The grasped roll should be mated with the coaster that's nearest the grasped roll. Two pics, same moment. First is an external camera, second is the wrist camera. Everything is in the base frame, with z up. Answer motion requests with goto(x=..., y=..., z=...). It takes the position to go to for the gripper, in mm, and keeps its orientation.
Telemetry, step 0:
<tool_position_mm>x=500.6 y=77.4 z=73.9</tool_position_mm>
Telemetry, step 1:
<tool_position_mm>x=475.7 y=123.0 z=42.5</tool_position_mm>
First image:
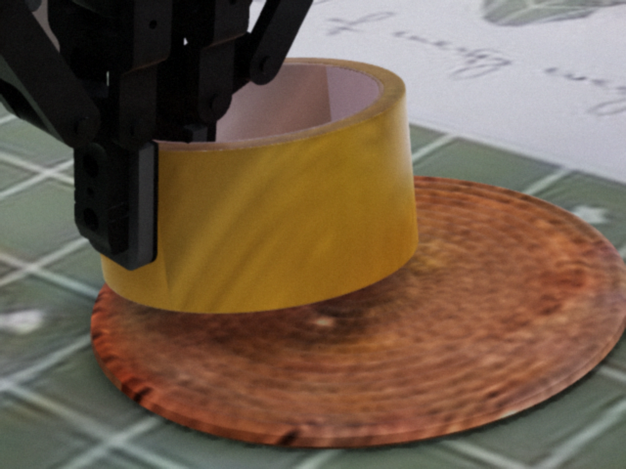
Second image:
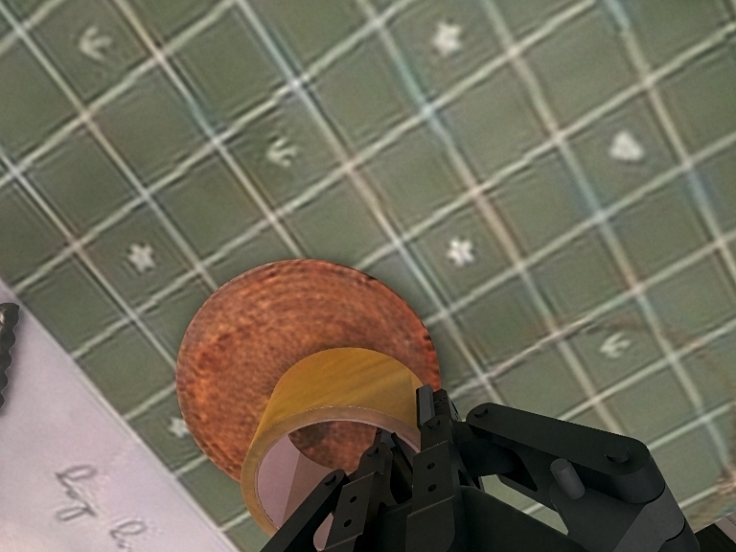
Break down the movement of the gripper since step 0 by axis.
x=-24.9 y=45.6 z=-31.4
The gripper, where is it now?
x=475.7 y=123.0 z=42.5
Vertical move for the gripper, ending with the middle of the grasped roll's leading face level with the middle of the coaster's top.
goto(x=475.7, y=123.0, z=31.0)
